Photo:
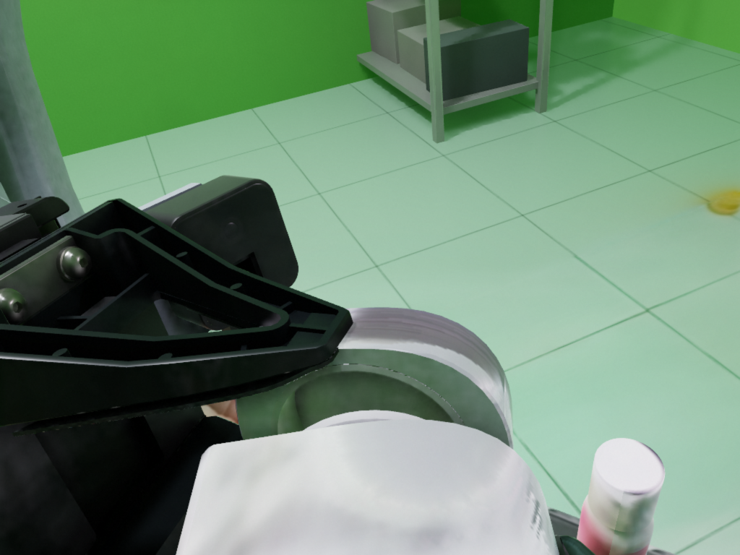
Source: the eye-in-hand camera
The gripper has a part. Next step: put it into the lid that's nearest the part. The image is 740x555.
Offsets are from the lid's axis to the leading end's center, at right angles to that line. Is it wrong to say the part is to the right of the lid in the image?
No
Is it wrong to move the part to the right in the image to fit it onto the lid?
Yes
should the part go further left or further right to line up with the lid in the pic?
further left
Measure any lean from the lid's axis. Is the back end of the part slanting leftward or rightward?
It slants rightward.
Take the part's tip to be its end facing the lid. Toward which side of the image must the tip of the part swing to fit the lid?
Right
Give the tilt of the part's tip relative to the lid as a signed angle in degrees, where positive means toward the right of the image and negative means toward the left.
-12°
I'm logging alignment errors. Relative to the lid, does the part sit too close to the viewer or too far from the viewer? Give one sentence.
It sits too close to the viewer.
